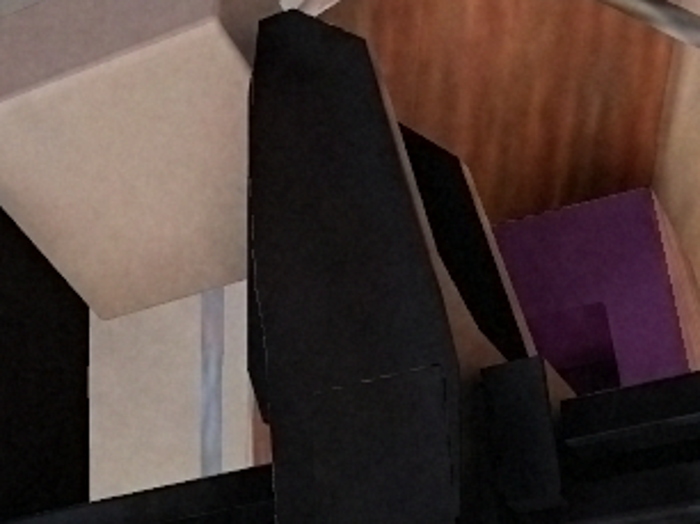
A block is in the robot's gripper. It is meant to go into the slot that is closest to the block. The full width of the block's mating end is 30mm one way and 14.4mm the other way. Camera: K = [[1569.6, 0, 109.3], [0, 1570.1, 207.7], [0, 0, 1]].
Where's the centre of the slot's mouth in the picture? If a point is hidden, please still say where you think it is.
(479, 392)
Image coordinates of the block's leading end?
(235, 236)
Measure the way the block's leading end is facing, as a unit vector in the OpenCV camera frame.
[0.52, 0.62, 0.58]
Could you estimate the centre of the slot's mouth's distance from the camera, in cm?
18.3 cm
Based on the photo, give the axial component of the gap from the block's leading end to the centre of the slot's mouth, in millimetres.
34
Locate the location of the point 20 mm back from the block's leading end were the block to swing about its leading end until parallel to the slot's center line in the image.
(143, 153)
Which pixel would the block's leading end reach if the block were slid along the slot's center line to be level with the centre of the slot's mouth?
(357, 344)
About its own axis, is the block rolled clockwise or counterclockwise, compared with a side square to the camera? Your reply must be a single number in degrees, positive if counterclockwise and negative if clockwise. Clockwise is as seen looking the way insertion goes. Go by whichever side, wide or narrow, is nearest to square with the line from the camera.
-30.4
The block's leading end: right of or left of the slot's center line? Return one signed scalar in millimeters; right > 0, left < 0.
-14
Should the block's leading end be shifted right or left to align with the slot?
right
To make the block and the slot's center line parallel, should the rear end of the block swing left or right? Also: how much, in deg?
3.9 degrees right
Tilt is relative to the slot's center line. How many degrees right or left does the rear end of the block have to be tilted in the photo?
3.9° right.
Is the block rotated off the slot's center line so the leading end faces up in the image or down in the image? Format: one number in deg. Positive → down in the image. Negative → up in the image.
17.4
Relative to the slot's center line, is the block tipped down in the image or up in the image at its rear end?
up
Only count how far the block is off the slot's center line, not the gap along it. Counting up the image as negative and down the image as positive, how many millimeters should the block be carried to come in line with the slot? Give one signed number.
+8 mm
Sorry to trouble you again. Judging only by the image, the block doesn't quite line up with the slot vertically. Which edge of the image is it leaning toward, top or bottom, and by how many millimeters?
Top, 8 mm
